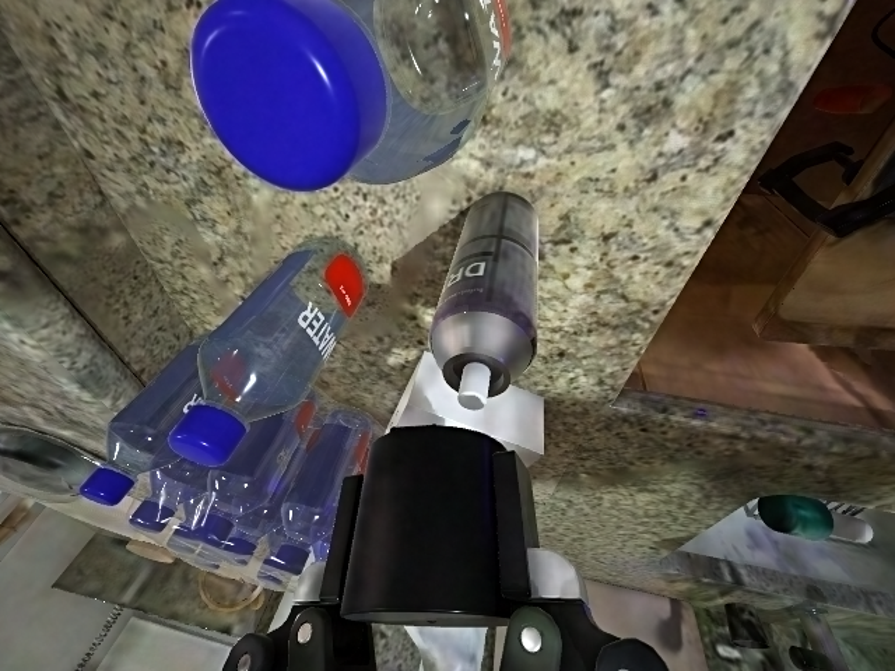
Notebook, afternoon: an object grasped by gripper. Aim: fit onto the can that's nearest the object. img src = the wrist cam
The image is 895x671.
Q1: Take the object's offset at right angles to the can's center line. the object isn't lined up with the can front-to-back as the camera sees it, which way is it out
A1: back, away from the camera

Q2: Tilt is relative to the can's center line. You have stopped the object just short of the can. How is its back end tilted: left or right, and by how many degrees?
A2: Right, 10°

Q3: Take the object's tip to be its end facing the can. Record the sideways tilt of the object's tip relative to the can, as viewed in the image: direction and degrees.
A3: Left, 10°

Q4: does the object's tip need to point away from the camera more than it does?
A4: yes

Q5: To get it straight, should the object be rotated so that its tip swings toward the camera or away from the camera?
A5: Away from the camera

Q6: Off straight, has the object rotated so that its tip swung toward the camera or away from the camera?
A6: Toward the camera

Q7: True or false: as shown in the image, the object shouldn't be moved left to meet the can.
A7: True
